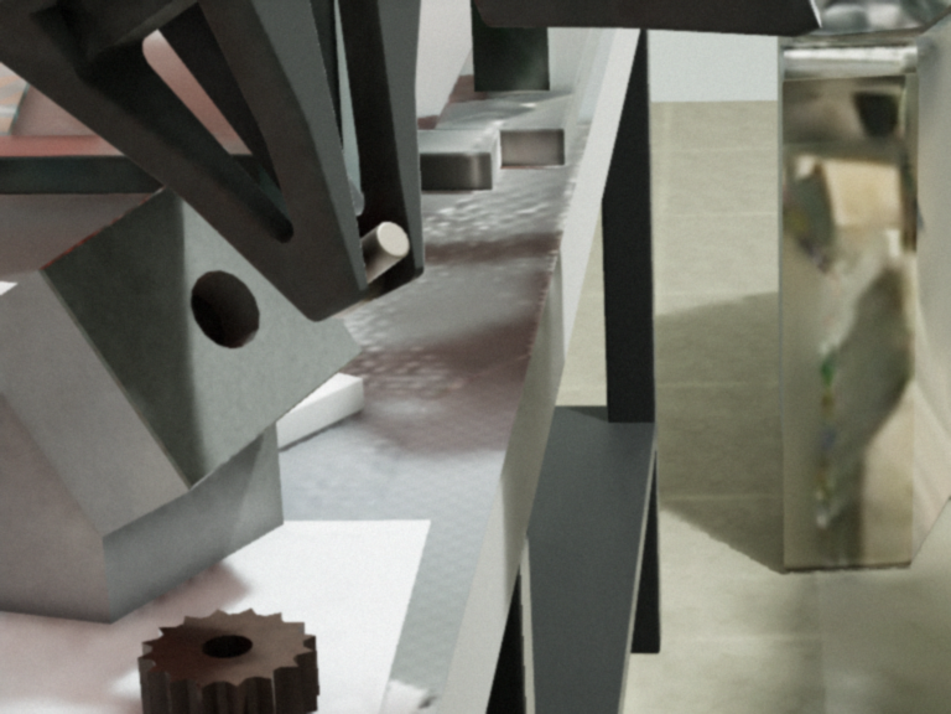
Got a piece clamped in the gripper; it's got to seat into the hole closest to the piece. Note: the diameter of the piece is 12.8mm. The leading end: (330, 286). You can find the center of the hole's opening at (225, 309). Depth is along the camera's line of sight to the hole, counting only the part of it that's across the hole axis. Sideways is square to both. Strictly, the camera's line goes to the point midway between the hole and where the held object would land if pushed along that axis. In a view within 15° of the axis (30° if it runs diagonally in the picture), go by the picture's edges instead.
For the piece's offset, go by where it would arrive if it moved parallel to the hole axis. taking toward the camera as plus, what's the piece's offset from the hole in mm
+6.3 mm

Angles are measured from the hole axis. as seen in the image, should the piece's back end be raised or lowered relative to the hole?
it should be lowered.

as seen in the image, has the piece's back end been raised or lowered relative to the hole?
it's been raised.

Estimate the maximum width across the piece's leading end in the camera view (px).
72 px

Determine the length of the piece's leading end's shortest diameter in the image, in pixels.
51 px

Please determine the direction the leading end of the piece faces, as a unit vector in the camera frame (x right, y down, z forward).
[-0.59, 0.40, 0.70]

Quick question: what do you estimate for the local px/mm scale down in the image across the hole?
5.3

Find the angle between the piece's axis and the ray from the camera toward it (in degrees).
44 degrees

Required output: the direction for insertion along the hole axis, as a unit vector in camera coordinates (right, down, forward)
[-0.63, 0.33, 0.70]

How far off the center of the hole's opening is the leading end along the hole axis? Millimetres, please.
35.0 mm

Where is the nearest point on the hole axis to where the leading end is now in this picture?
(334, 243)

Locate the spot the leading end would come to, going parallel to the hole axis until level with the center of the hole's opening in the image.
(220, 350)
